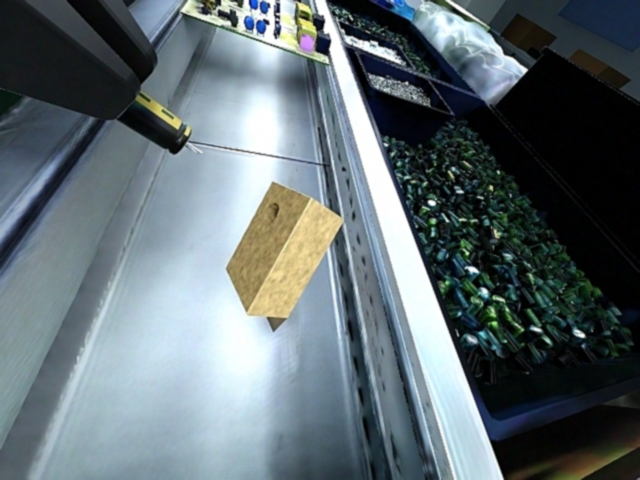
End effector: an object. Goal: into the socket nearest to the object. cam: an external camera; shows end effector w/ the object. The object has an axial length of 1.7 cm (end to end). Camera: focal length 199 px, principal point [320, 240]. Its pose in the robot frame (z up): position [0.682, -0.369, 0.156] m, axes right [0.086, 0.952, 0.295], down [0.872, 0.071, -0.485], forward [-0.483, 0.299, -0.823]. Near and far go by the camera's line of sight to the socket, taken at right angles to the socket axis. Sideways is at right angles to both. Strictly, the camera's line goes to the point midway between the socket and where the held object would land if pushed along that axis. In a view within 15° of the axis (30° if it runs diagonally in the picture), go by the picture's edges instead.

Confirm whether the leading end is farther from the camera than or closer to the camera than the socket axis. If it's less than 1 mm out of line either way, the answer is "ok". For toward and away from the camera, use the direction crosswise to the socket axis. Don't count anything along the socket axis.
closer
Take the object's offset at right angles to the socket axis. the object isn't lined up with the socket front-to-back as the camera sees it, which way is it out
forward, toward the camera
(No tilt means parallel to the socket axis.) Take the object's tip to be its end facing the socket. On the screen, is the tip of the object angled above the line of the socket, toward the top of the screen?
No
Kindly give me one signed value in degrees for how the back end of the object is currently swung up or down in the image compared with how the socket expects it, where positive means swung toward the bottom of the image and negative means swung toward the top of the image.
-5°
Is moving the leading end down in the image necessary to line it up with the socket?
yes
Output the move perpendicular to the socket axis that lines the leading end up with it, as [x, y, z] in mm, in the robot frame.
[0.9, -4.5, -7.3]
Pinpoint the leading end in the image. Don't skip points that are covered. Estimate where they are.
[199, 153]
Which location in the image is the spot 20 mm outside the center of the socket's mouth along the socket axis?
[220, 189]
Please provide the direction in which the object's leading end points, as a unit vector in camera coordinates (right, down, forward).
[0.57, 0.36, 0.74]
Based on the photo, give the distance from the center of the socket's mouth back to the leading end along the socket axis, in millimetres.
29.9 mm
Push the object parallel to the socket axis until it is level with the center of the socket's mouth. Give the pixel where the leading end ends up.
[284, 202]
